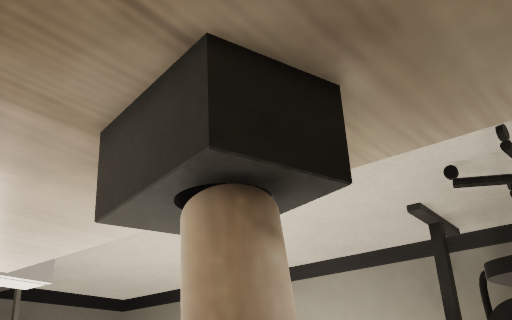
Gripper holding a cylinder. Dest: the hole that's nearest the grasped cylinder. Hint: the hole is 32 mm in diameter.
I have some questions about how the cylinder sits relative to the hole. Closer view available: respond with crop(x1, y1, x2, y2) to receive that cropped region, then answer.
crop(70, 30, 360, 320)
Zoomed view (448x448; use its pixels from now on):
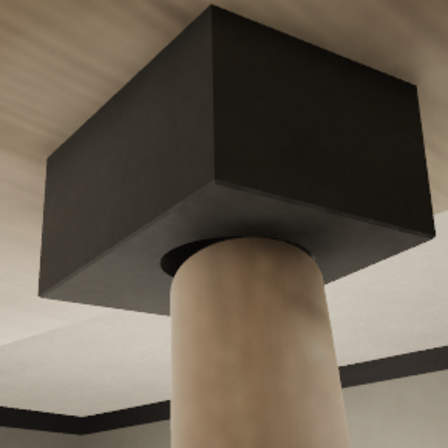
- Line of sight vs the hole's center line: 71 degrees
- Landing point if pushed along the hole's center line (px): (246, 249)
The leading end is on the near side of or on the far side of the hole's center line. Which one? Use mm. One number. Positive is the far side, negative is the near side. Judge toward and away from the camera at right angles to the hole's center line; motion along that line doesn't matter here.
-8.4
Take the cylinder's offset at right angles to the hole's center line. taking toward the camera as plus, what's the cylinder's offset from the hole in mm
+8.4 mm
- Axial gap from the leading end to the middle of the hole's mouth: 7.9 mm
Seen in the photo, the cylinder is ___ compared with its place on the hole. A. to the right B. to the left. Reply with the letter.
A
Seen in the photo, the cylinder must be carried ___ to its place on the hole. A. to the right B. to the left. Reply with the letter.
B
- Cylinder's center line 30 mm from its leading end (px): (260, 422)
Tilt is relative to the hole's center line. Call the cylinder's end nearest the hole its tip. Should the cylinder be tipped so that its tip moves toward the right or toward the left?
Its tip should move toward the right.
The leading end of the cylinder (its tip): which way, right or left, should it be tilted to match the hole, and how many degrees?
Right, 3°
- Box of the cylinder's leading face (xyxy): [170, 234, 322, 333]
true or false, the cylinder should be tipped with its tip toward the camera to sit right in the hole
true
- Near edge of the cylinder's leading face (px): (244, 234)
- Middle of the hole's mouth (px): (237, 263)
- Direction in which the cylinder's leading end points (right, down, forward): [-0.11, -0.69, 0.72]
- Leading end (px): (247, 287)
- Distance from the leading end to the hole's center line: 8.6 mm
